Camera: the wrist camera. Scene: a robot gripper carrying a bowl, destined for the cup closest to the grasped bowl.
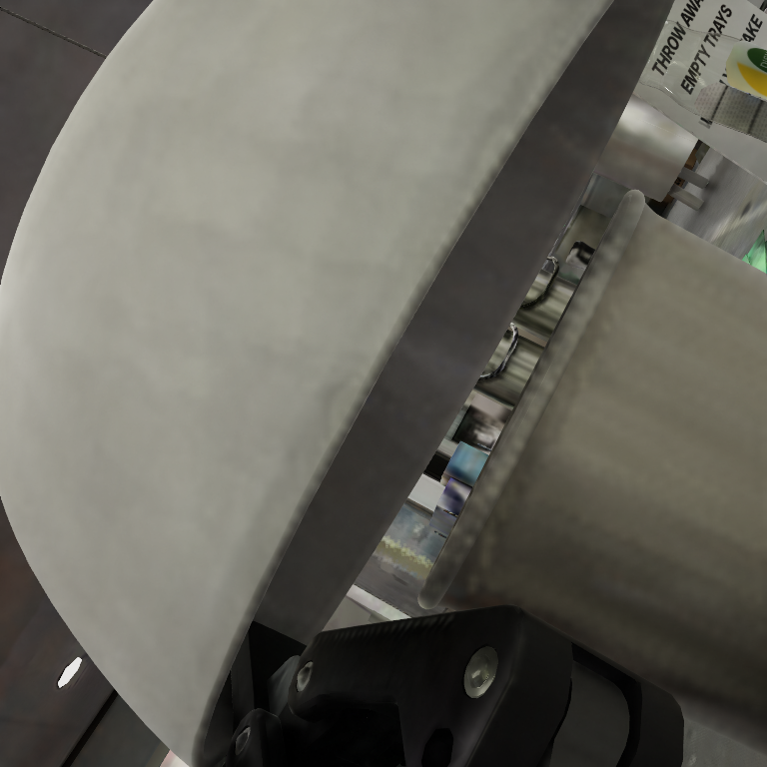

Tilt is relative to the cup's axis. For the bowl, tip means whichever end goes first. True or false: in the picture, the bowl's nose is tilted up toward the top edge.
False
